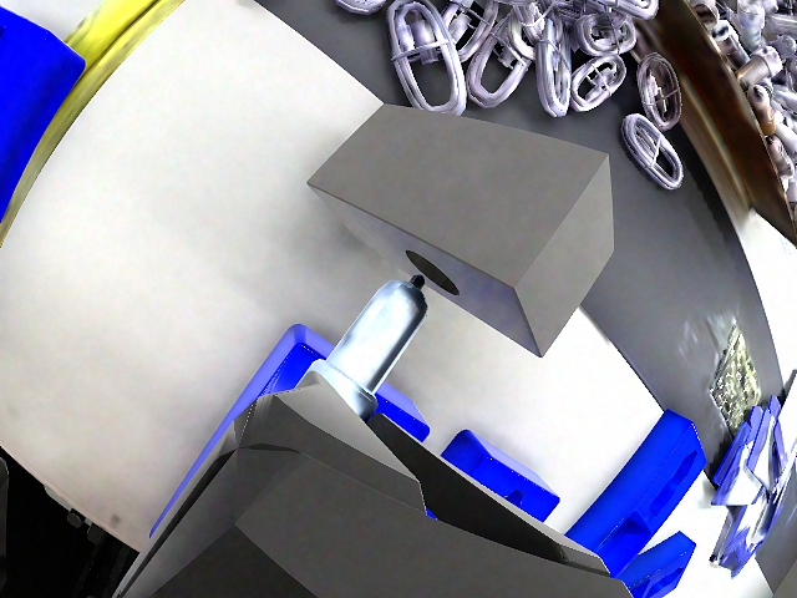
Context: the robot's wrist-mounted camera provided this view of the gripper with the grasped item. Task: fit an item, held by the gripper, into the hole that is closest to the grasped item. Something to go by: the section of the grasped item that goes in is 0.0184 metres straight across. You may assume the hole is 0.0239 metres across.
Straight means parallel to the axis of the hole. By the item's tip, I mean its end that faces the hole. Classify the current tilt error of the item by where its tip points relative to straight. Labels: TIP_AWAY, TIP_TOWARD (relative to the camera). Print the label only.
TIP_AWAY
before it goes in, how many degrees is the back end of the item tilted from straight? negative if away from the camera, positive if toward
+10°
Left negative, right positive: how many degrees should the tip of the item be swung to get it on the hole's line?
4°
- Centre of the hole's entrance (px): (432, 273)
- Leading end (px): (421, 276)
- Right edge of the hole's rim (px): (458, 295)
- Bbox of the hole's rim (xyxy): [405, 250, 459, 295]
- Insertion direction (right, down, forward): [0.64, -0.77, 0.10]
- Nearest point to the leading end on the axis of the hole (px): (425, 281)
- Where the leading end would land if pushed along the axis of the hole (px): (428, 267)
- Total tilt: 10°
